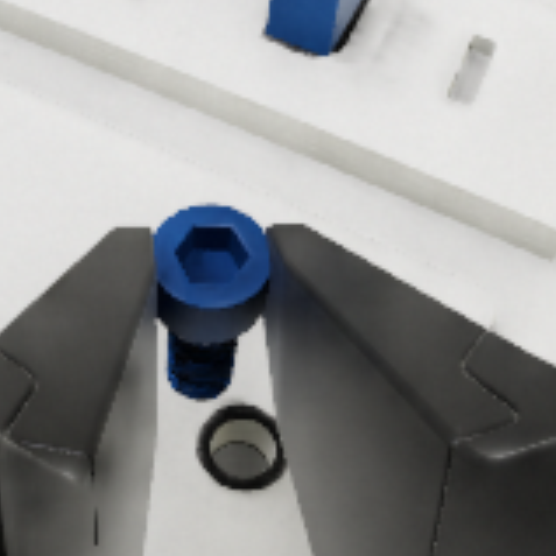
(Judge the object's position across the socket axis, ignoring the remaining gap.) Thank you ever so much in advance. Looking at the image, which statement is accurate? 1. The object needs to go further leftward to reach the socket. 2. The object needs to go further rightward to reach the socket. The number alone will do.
2
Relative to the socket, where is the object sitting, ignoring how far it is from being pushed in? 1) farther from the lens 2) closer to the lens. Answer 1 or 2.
1
